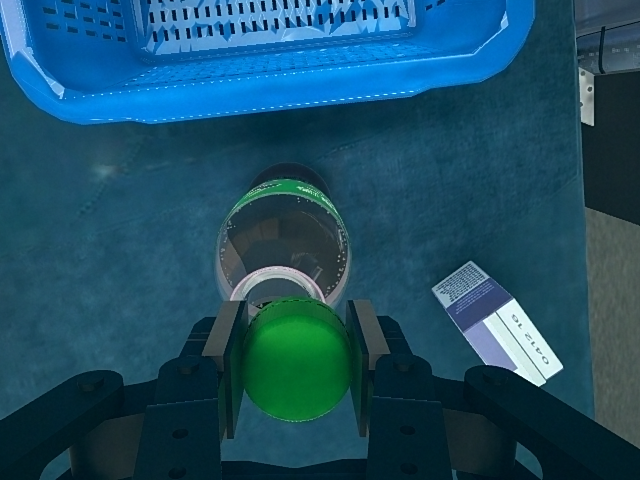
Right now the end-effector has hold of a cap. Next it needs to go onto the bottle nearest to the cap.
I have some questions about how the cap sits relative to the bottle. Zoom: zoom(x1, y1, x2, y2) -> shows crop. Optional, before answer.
zoom(180, 240, 380, 440)
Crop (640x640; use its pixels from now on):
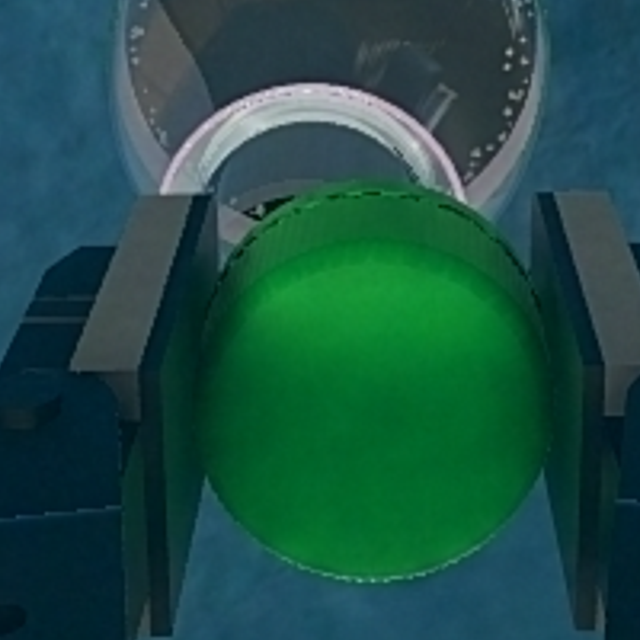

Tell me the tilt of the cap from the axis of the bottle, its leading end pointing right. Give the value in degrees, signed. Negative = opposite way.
0

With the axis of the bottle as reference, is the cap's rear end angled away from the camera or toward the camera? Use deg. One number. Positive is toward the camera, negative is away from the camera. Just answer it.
3

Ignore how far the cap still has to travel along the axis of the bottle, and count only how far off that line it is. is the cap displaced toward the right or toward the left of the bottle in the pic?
toward the right

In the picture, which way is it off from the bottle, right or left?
right

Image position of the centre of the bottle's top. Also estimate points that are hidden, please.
[305, 302]

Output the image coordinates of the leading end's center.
[373, 341]

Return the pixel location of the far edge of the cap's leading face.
[364, 497]

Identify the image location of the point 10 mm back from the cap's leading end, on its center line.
[374, 386]

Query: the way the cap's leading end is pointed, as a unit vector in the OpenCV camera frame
[-0.05, -0.19, 0.98]

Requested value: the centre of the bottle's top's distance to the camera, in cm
16.3 cm

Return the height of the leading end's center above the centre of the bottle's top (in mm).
8.5 mm

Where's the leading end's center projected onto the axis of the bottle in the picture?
[301, 342]

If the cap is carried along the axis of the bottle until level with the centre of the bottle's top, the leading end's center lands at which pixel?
[374, 301]

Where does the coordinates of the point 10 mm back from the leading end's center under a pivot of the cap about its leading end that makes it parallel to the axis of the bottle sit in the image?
[373, 393]

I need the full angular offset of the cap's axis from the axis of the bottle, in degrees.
3°
